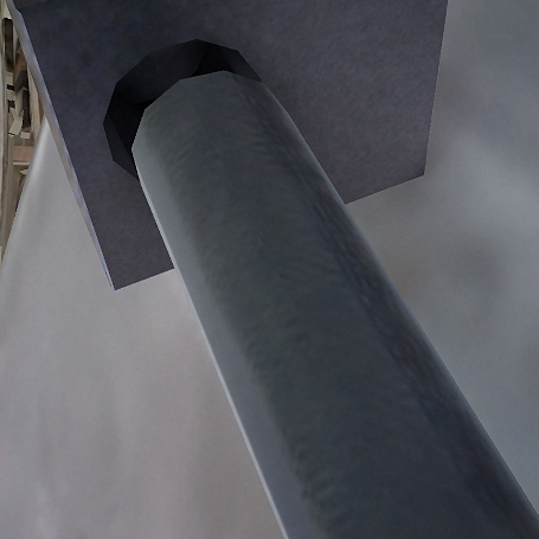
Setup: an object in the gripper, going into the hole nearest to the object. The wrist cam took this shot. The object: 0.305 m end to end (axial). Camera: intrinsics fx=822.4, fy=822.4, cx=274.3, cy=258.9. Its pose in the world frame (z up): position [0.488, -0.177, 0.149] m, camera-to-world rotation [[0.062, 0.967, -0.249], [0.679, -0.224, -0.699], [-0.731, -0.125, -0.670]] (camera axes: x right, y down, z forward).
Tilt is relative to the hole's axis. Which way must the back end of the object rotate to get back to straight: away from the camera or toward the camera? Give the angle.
Away from the camera, 5°
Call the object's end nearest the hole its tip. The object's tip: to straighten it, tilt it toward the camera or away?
Toward, by 5°.
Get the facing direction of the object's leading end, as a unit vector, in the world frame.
[-0.84, -0.54, -0.09]
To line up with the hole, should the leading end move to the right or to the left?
Left
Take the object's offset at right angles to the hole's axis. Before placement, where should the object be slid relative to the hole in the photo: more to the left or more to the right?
It should be slid more to the left.
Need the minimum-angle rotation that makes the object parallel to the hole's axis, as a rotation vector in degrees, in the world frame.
[-3, 5, -1]
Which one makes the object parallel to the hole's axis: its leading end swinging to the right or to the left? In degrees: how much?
Left, 2°
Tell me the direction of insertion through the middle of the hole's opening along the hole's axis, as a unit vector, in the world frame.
[-0.85, -0.52, 0.00]
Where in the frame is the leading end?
[213, 147]
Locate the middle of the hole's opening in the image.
[187, 120]
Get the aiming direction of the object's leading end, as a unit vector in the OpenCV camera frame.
[-0.35, -0.68, 0.65]
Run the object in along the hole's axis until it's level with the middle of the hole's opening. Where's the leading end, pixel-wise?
[195, 116]
